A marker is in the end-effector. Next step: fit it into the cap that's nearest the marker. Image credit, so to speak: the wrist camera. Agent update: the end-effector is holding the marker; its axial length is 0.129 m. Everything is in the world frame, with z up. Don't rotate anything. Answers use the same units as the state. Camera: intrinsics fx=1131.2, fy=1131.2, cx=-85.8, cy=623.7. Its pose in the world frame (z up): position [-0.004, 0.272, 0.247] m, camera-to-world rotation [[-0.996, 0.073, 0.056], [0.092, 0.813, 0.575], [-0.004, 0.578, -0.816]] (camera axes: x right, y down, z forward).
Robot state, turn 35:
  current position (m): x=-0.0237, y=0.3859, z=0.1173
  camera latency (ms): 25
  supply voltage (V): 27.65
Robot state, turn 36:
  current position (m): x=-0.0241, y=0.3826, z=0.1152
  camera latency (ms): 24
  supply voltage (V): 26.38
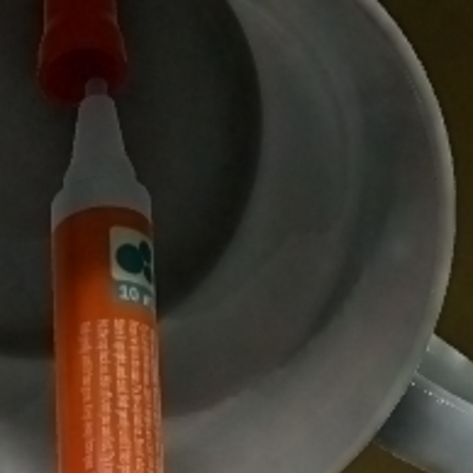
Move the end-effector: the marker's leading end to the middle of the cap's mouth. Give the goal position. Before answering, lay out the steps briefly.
Now at x=-0.0241, y=0.3826, z=0.1152
Move by x=0.0024, y=-0.0013, z=0.0008
x: -0.0241 + 0.0024 = -0.0217
y: 0.3826 - 0.0013 = 0.3813
z: 0.1152 + 0.0008 = 0.1160
So: x=-0.0217, y=0.3813, z=0.1160

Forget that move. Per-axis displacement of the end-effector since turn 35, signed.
x=-0.0004, y=-0.0033, z=-0.0021
